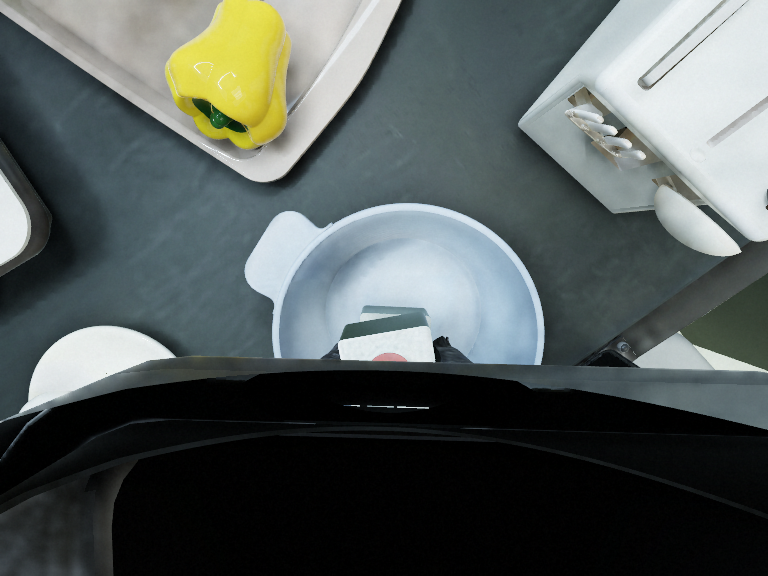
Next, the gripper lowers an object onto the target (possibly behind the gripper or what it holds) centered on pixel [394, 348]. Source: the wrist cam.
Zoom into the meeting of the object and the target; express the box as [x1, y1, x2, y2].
[300, 260, 460, 420]
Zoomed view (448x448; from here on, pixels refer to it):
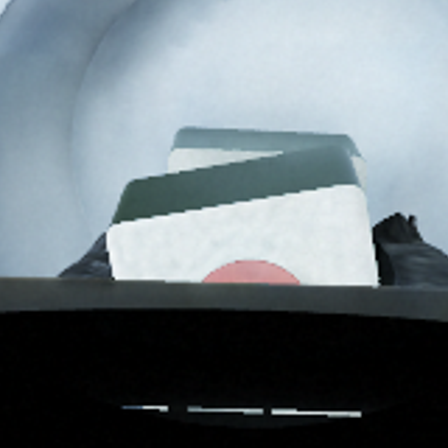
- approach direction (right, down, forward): [0.00, -0.14, 0.99]
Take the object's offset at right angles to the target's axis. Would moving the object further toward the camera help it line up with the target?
No
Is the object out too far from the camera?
No
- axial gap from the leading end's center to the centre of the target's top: 20.3 mm
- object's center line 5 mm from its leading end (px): (253, 274)
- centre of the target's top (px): (263, 247)
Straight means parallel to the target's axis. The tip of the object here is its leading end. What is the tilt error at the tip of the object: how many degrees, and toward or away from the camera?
4° toward the camera
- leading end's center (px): (253, 262)
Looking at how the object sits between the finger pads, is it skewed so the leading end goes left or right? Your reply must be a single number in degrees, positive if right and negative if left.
0
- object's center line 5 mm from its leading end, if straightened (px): (254, 272)
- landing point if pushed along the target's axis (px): (251, 228)
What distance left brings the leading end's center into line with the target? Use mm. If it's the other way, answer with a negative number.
-1.9
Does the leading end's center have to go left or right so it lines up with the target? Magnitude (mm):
1.9 mm right
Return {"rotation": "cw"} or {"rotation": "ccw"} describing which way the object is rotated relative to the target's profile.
{"rotation": "ccw"}
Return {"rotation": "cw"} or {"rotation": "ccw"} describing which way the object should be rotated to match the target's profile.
{"rotation": "cw"}
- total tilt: 4°
